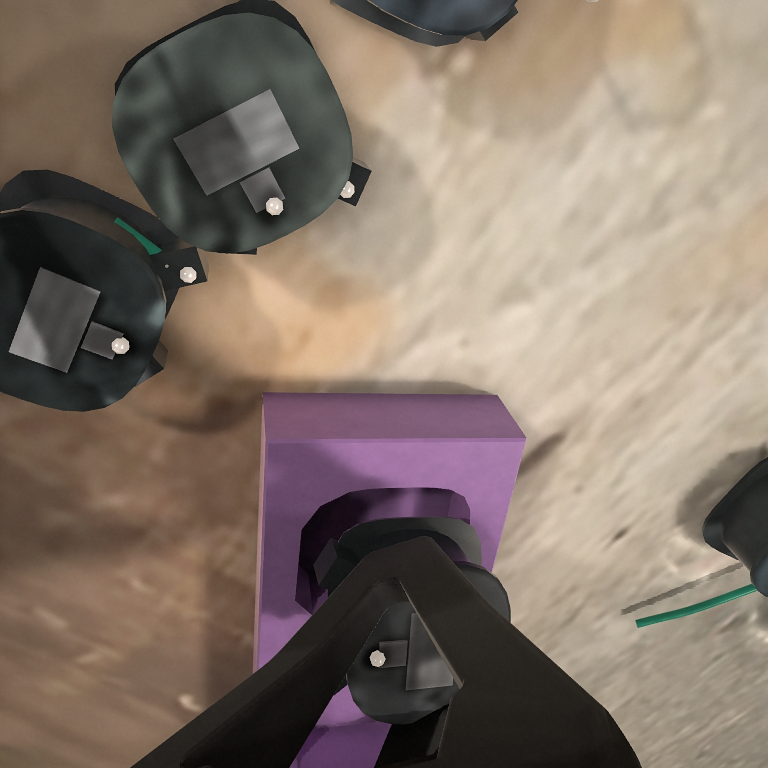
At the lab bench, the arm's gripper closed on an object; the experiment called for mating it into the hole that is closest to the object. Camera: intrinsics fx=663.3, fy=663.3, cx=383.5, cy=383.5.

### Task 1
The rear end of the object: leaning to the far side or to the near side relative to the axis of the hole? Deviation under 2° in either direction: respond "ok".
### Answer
Near side
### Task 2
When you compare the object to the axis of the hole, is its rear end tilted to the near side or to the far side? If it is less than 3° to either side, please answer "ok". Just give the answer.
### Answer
Near side
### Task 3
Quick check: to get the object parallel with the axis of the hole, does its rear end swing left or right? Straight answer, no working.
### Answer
Left
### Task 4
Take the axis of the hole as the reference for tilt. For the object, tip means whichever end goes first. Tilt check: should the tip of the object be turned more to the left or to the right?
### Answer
right
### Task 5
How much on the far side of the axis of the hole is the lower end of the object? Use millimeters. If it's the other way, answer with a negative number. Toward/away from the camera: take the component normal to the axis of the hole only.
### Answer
4.2
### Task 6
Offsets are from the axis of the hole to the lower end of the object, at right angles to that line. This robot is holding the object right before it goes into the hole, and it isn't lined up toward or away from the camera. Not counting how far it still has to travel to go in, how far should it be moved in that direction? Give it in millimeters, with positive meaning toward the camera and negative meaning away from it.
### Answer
+4.2 mm
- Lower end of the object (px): [396, 591]
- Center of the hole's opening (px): [383, 553]
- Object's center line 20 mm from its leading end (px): [421, 646]
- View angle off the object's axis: 34°
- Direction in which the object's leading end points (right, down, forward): [-0.23, -0.23, 0.95]
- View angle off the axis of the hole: 44°
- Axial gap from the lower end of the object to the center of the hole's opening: 7.9 mm
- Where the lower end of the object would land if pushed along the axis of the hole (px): [389, 565]
